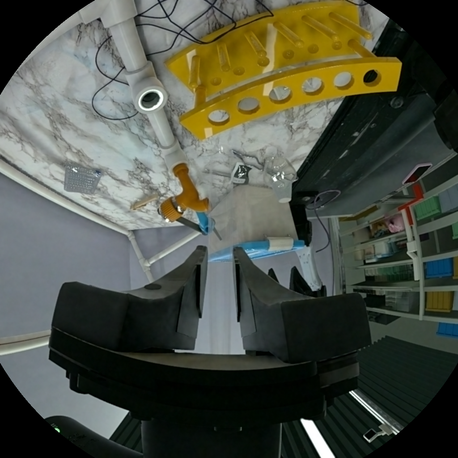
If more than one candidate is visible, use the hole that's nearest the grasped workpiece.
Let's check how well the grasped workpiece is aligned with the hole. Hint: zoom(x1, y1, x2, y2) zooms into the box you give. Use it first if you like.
zoom(150, 100, 280, 230)
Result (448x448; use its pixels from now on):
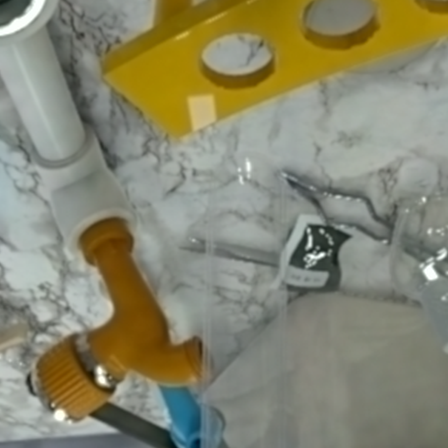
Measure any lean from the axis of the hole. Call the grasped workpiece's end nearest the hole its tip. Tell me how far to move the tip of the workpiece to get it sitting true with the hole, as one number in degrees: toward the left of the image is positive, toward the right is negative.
6°
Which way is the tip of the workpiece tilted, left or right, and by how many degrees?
Right, 6 degrees
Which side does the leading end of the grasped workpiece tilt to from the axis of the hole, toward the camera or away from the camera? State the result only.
Toward
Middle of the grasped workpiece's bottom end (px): (248, 155)
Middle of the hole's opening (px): (238, 63)
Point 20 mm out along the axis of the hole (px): (242, 110)
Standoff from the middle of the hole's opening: 36.1 mm
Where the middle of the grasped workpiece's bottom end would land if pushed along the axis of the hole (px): (240, 64)
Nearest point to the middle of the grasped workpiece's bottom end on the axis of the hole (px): (246, 154)
